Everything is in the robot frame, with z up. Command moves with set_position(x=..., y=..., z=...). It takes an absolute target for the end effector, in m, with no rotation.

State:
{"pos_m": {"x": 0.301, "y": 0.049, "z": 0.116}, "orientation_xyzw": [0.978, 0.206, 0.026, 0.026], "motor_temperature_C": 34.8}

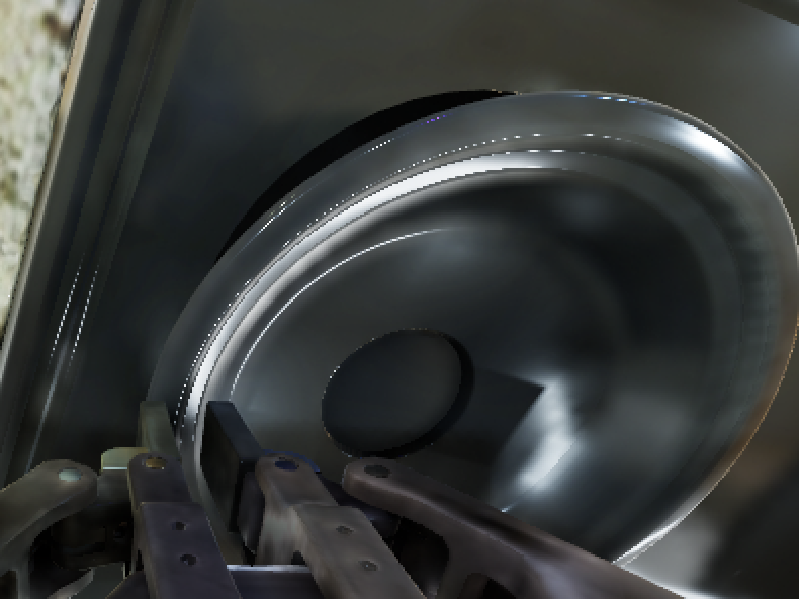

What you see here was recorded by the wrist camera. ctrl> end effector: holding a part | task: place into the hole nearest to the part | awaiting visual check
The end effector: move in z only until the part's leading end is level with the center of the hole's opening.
set_position(x=0.301, y=0.049, z=0.090)
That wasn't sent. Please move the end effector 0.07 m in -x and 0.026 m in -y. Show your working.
Now at {"x": 0.301, "y": 0.049, "z": 0.116}
Move by {"x": -0.070, "y": -0.026, "z": 0.000}
x: 0.301 - 0.070 = 0.231
y: 0.049 - 0.026 = 0.023
z: 0.116 + 0.000 = 0.116
Answer: set_position(x=0.231, y=0.023, z=0.116)
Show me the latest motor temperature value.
34.8 C
